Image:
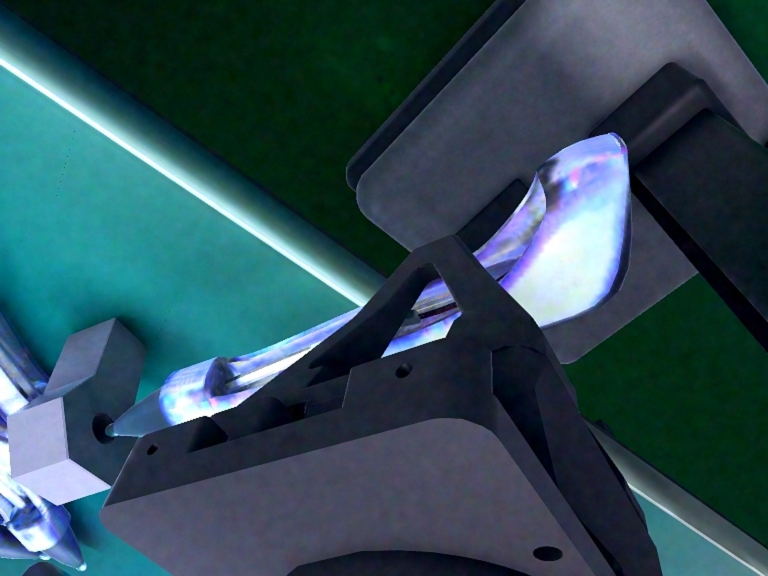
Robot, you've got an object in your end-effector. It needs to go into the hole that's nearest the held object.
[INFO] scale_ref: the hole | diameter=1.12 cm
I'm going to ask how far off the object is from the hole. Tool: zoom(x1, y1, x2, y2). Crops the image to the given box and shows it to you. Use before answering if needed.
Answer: zoom(70, 370, 190, 490)
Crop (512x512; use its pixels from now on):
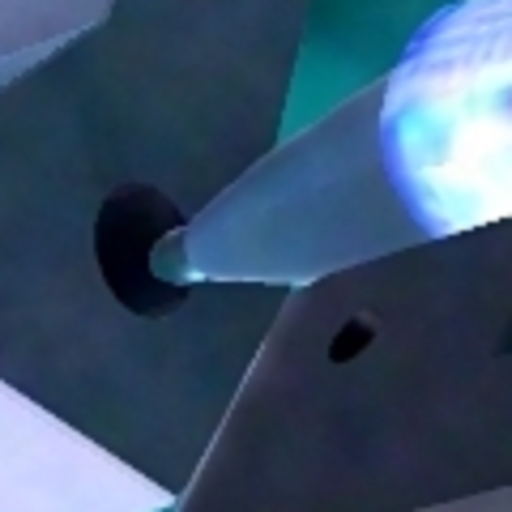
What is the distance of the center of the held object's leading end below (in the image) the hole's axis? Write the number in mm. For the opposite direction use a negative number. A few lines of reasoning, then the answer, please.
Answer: Leading end at (162, 264), hole at (145, 249)
Gap along the axis ≈ 1.0 mm
Pushed straight in, it lands at (152, 267)
Its miss has a component of 19.0 px down in the image
Scale that way ≈ 12.44 px/mm
Offset = 19.0 / 12.44 = 1.5 mm
So: 1.5
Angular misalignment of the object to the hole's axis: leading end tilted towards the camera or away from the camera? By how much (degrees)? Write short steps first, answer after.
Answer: If it were straight, the object would be seen about 52° from end-on
It's seen about 44° from end-on
Its rear end leans 52 - 44 = 8° towards the camera, so its leading end points away from the camera
So: Away, 8°
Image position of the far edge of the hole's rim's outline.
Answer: (191, 234)
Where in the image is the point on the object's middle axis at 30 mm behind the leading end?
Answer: (444, 153)
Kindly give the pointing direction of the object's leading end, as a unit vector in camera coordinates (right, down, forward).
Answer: [-0.87, 0.36, 0.33]
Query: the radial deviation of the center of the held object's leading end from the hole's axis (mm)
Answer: 1.5 mm
